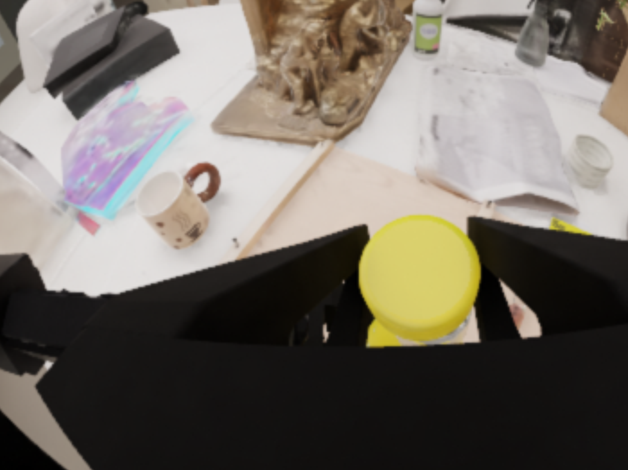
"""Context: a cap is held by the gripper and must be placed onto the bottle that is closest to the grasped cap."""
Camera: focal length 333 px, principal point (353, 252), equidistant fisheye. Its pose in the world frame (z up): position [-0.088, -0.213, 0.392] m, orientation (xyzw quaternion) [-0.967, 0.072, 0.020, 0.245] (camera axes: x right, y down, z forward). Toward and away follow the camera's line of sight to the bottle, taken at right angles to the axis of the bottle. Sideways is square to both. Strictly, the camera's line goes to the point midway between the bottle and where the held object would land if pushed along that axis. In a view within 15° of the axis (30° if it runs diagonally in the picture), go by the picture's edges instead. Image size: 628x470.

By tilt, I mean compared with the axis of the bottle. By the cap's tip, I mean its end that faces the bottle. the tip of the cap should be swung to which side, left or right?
left
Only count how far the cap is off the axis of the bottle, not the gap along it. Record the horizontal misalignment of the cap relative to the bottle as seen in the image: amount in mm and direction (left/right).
7 mm left
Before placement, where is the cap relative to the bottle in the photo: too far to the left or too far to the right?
It's too far to the left.
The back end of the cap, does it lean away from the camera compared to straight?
No
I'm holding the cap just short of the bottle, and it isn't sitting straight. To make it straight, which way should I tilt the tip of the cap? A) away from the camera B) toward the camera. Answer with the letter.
B
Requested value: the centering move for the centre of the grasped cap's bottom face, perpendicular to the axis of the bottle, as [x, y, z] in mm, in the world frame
[10.0, 3.0, 0.0]
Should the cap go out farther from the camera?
Yes
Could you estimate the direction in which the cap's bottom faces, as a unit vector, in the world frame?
[0.17, 0.10, -0.98]
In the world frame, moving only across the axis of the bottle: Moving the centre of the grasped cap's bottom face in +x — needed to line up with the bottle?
yes
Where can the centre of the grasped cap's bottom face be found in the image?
(421, 287)
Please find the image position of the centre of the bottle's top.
(437, 303)
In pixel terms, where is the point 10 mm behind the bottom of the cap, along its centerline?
(420, 277)
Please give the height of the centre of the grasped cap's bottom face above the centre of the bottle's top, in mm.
27
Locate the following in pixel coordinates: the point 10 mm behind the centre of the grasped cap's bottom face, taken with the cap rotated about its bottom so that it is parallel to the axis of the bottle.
(425, 272)
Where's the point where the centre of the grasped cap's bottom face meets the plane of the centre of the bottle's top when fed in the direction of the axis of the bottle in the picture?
(412, 315)
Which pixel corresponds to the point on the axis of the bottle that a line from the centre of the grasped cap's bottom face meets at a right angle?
(452, 272)
